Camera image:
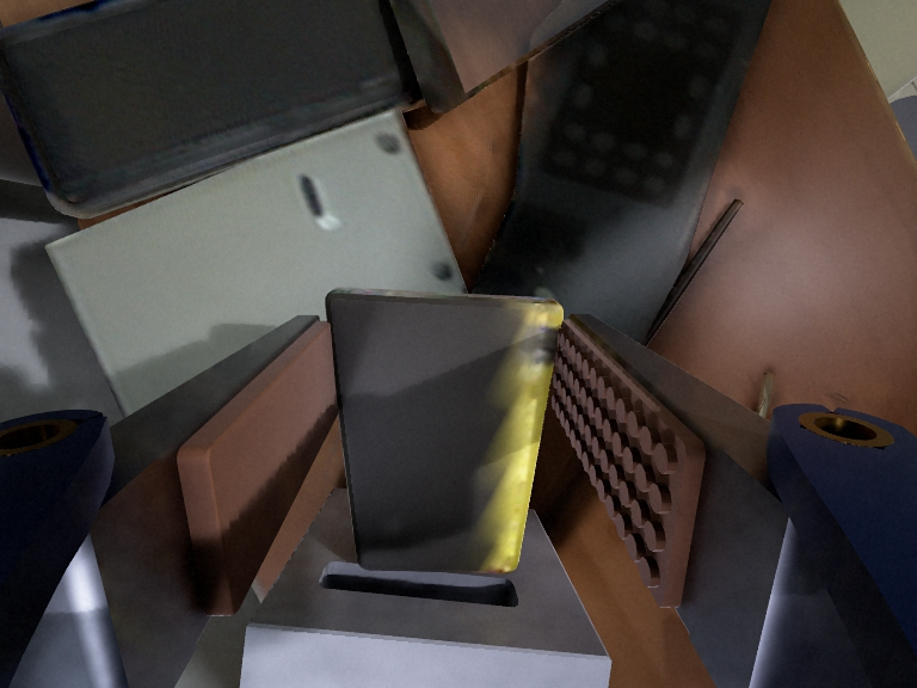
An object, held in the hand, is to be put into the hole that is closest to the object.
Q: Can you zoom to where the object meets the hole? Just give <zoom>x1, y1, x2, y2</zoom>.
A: <zoom>140, 148, 680, 688</zoom>
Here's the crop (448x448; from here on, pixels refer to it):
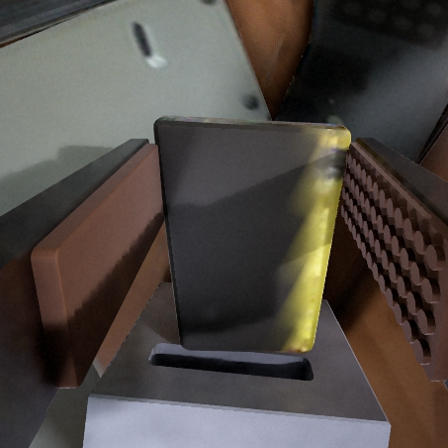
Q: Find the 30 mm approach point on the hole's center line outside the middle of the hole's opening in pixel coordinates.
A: (245, 256)
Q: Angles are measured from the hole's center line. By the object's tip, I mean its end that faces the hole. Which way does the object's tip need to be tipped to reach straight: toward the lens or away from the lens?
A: Toward the lens, by 15°.
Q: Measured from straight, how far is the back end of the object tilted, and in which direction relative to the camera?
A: 15°, toward the camera
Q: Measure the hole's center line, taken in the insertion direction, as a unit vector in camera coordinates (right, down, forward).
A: [-0.13, 0.99, 0.04]
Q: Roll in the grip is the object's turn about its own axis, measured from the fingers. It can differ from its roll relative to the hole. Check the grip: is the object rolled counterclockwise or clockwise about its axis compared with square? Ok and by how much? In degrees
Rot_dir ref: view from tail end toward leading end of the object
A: 0 deg
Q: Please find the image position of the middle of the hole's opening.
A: (232, 361)
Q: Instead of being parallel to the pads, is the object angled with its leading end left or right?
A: left
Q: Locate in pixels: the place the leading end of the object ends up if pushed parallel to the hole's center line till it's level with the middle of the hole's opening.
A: (245, 357)
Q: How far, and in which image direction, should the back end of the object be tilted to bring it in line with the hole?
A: 5° to the right
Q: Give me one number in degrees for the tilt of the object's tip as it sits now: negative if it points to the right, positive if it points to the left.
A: -5°
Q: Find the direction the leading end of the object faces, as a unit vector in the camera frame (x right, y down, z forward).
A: [-0.04, 0.96, 0.29]
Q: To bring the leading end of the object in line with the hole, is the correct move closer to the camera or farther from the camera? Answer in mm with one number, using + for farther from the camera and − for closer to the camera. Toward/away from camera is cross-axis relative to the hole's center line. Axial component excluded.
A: -3
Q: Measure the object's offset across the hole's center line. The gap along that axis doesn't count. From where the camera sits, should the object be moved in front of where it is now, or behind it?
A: in front
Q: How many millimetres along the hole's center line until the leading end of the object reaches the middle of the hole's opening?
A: 3 mm
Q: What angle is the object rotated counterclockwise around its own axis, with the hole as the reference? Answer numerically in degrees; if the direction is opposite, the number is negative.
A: 0
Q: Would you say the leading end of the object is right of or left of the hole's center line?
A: right
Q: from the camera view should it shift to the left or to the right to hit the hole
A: to the left
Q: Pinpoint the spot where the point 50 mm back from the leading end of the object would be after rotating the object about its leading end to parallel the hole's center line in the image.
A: (268, 175)
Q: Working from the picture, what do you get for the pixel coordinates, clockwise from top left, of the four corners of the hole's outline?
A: (155, 342), (308, 357), (315, 381), (145, 364)
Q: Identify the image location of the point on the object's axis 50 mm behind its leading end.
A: (251, 183)
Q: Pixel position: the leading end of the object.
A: (247, 346)
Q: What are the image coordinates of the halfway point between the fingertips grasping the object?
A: (253, 179)
